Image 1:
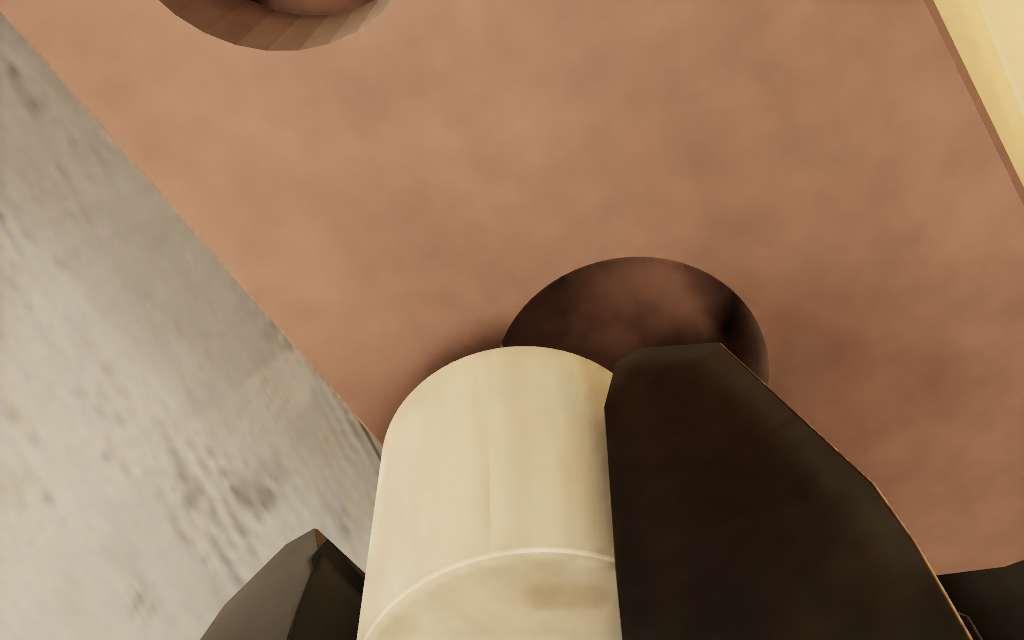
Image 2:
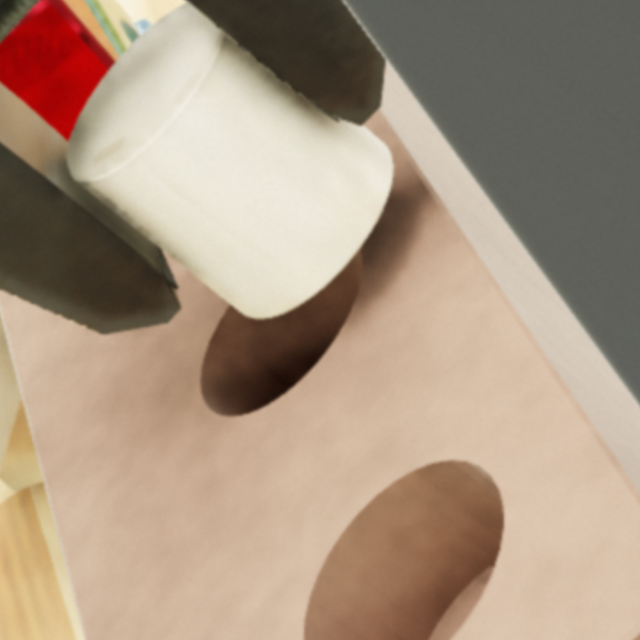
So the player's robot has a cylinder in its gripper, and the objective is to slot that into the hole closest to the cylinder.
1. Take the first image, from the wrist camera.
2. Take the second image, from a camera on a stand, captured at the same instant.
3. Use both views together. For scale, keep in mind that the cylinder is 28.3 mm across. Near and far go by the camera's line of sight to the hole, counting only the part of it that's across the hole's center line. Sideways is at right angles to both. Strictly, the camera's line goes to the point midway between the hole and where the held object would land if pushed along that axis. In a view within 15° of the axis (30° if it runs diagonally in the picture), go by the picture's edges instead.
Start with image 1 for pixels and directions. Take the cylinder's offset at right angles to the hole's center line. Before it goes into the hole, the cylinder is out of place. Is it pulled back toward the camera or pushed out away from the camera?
Pushed out
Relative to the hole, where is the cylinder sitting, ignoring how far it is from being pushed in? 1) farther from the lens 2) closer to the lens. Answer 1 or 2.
1
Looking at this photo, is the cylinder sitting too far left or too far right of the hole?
It's sitting too far left.
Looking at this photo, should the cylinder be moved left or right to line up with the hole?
It should be moved right.
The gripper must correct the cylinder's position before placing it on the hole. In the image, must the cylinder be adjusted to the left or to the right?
To the right
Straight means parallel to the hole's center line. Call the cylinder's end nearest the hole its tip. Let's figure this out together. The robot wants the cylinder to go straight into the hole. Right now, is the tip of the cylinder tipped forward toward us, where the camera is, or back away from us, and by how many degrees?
Forward toward us, 2 degrees.
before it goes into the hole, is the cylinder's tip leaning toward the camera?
yes
